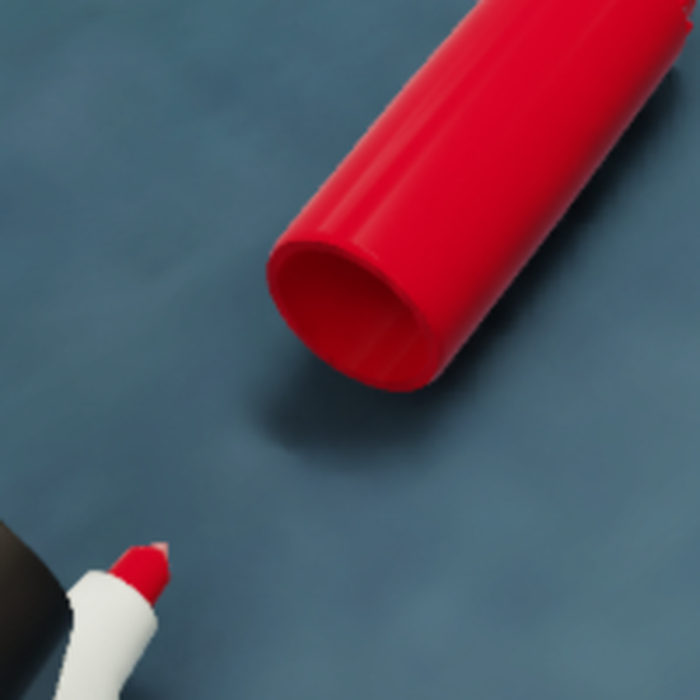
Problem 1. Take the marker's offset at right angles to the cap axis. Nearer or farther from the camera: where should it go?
farther

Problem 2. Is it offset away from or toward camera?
Toward
